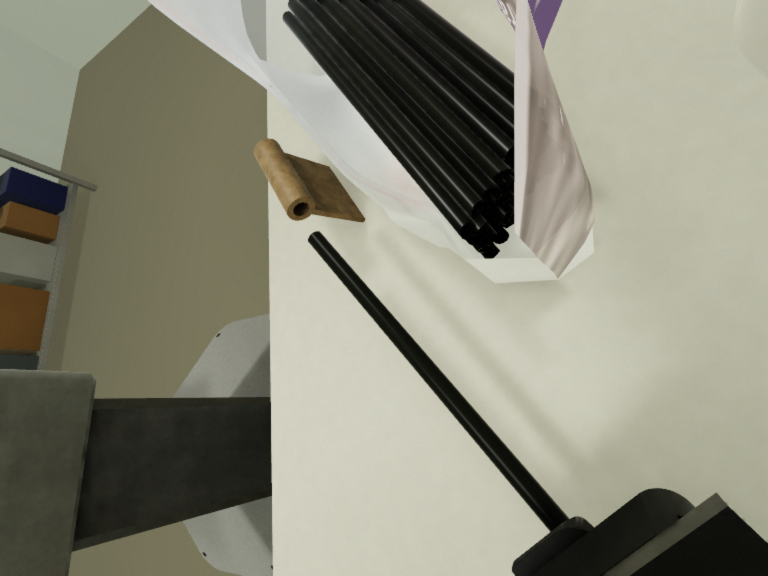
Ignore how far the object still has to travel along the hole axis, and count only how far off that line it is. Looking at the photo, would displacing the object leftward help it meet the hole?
No

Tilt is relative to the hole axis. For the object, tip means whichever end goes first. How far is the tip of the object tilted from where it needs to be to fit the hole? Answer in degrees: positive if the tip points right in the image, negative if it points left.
-8°

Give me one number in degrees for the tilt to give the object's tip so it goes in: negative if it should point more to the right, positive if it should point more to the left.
-8°

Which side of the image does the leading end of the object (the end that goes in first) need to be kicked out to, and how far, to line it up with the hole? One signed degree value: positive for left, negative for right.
-8°

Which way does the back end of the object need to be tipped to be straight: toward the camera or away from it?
The back end needs to be tipped toward the camera.
